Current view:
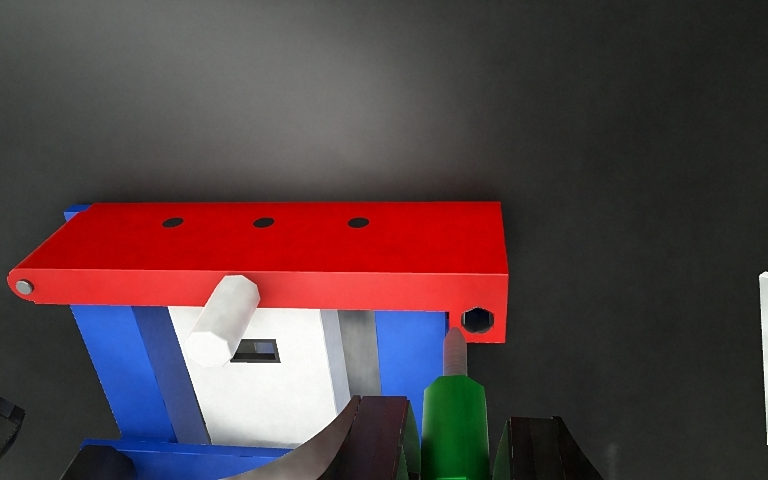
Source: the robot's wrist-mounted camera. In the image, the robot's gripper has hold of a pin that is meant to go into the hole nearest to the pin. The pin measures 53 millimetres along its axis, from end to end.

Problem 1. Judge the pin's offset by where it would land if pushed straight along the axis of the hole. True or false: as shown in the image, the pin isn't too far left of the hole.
False

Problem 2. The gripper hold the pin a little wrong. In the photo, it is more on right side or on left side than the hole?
Left side

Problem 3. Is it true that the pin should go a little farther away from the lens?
Yes

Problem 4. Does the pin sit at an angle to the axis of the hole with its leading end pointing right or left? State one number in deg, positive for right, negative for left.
-0.7

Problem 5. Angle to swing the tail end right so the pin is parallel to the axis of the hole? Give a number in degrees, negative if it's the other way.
-0.7

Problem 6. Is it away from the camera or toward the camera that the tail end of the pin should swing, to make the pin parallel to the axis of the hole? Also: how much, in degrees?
toward, 0.2°

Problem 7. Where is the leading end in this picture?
(454, 330)

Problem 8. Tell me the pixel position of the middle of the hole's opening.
(477, 321)

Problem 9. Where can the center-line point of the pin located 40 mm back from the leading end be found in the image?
(455, 449)

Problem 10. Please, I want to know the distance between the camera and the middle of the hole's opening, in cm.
17.6 cm

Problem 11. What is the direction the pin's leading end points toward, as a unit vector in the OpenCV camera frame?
[0.10, -0.51, 0.85]

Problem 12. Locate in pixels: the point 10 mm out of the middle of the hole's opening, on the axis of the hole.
(478, 344)

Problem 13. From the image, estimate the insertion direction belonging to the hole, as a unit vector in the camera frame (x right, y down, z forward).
[0.11, -0.51, 0.85]

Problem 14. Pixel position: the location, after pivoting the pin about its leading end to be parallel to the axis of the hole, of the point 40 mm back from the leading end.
(453, 448)

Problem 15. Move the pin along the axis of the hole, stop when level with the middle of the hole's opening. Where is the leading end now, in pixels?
(455, 312)

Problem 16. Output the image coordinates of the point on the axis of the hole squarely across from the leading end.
(477, 338)
